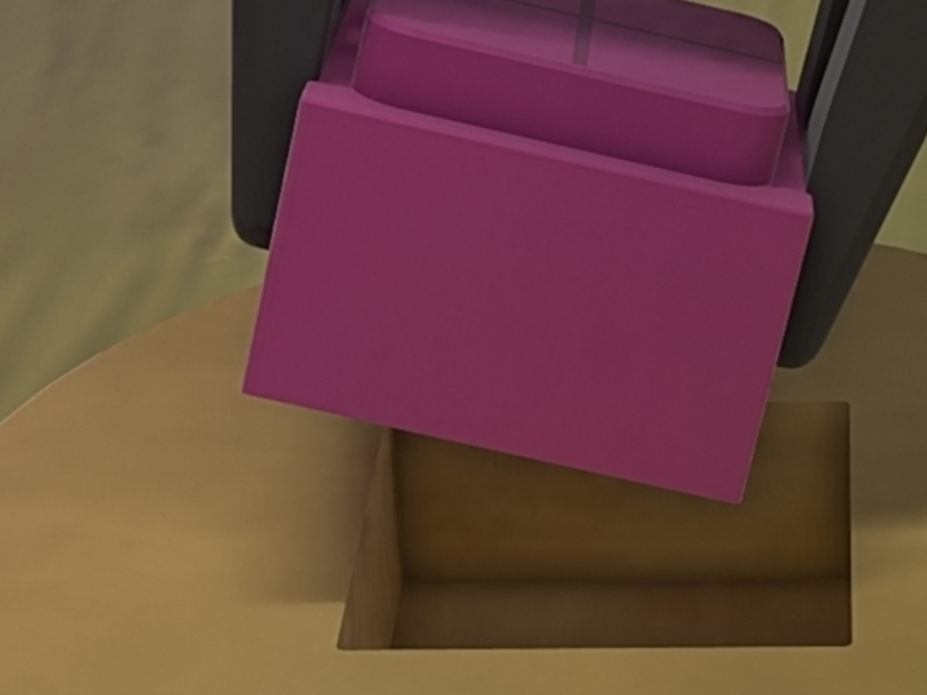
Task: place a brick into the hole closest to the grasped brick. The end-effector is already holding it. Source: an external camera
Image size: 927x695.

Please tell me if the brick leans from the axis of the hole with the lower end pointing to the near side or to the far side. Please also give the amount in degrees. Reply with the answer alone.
near side, 9 degrees
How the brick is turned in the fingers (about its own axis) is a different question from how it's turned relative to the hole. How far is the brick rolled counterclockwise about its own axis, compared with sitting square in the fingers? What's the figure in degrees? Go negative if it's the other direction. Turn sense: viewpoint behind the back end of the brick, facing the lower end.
0
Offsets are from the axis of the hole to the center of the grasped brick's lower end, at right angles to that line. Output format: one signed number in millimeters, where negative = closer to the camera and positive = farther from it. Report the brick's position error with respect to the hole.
3.6
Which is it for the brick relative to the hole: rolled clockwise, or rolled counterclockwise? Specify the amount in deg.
counterclockwise, 1 degree
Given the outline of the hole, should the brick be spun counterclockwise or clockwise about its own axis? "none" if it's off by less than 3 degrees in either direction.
none
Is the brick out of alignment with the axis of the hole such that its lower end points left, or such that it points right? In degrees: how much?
left, 15 degrees
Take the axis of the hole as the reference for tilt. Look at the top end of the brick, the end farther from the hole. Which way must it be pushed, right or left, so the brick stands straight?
Left
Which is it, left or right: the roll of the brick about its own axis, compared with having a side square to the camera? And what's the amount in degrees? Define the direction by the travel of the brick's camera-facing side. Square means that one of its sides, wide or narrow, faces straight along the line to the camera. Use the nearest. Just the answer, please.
right, 1 degree
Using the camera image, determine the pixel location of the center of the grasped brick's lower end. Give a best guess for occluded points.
x=504, y=370
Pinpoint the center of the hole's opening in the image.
x=606, y=519
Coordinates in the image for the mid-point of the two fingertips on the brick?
x=521, y=297
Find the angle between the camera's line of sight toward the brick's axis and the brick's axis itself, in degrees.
72 degrees
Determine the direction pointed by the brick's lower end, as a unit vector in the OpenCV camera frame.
[-0.23, 0.92, 0.32]
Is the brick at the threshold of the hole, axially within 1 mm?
no
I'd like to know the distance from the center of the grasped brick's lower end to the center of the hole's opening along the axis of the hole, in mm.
9.6 mm
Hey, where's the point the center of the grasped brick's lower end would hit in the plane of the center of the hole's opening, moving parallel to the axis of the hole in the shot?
x=512, y=497
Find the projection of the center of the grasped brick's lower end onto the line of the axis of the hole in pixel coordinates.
x=600, y=390
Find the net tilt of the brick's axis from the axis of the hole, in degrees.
18 degrees
